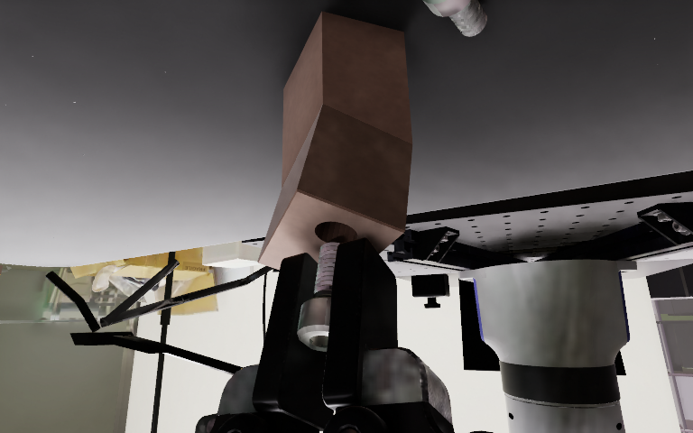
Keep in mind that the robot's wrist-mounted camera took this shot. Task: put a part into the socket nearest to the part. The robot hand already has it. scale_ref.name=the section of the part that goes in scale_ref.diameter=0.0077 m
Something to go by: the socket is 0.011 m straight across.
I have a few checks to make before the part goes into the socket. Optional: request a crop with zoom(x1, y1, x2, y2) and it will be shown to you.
zoom(200, 190, 400, 390)
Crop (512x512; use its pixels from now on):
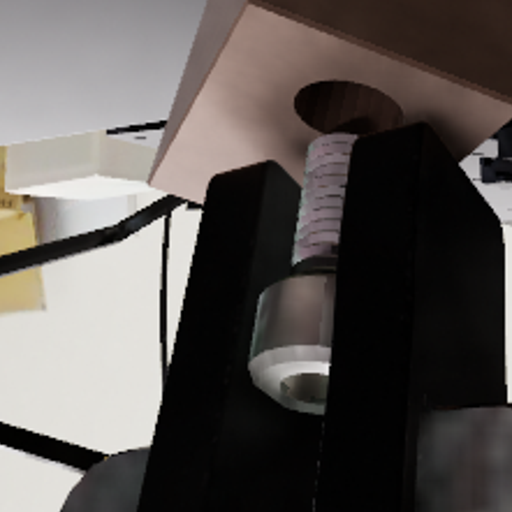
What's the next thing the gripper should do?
Tilt the part's back end 4.1 degrees to the left and 6.7 degrees further from the camera, pivoting on its leading end. Shift the part 6.8 mm nearer to the camera. Then push it straight in.
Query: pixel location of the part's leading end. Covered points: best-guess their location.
(344, 156)
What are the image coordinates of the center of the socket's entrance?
(348, 112)
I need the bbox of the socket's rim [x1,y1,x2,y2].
[293, 79, 405, 142]
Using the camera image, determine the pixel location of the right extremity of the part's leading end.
(381, 161)
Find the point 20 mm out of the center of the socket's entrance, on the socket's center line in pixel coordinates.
(308, 306)
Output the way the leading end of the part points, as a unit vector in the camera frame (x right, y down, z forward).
[0.07, -0.75, 0.66]
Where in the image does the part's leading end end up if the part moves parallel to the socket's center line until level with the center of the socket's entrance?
(346, 147)
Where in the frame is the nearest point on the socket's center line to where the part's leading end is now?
(347, 121)
